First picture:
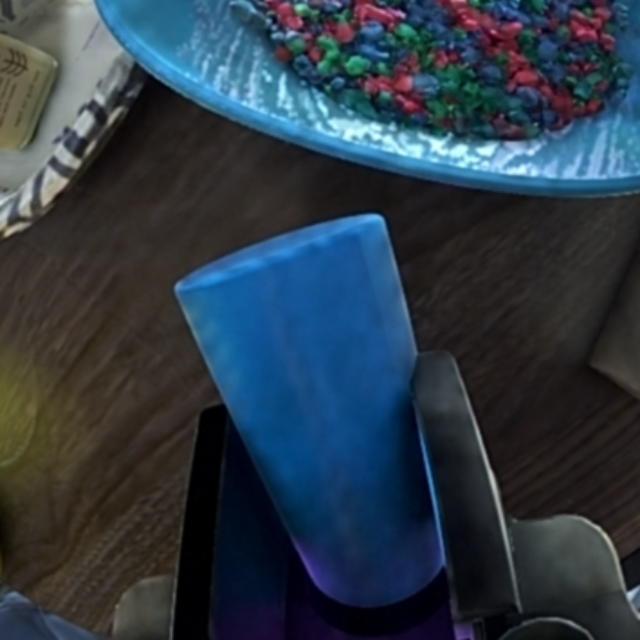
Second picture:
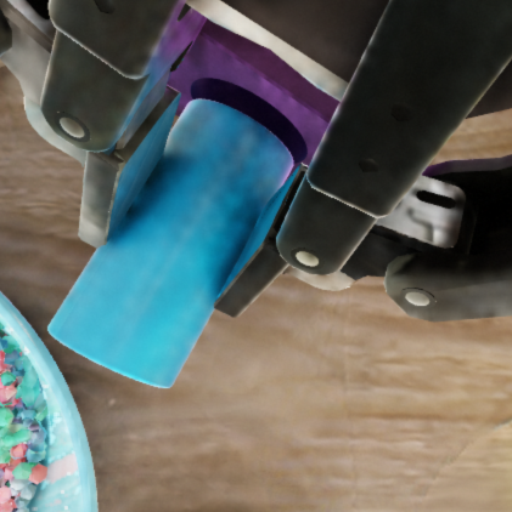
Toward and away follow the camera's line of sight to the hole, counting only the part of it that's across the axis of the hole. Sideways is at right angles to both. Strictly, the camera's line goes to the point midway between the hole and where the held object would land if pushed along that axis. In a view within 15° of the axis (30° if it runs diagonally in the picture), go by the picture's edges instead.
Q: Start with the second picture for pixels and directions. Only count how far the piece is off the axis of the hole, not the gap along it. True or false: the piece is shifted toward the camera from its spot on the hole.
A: False
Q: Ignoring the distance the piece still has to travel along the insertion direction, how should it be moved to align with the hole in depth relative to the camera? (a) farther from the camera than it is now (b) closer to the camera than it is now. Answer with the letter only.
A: b
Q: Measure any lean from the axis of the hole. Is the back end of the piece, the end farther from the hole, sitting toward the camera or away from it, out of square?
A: Away from it
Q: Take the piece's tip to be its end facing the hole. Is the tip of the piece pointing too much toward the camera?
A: Yes
